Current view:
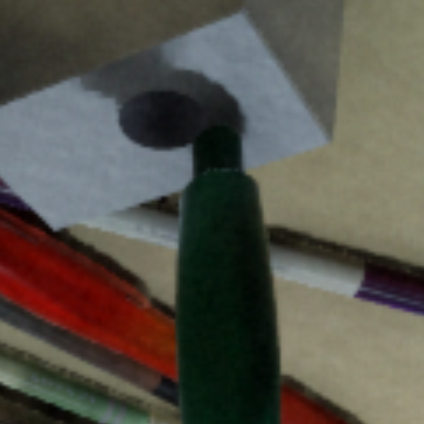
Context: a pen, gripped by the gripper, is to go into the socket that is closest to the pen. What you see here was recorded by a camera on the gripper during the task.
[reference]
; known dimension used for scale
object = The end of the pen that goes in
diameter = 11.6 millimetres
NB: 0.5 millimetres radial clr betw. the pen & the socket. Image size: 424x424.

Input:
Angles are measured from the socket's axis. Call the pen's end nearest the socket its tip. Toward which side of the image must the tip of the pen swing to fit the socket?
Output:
Right
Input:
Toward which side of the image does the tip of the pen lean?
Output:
Left
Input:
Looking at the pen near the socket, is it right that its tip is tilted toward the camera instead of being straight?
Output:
No
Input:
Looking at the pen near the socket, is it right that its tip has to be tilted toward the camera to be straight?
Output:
Yes
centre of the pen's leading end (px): [216, 138]
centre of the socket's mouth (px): [162, 120]
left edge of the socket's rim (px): [117, 118]
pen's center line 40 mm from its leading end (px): [229, 391]
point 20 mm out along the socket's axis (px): [149, 251]
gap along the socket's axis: 1.3 mm
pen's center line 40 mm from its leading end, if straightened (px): [191, 403]
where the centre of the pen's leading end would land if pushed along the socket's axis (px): [217, 130]
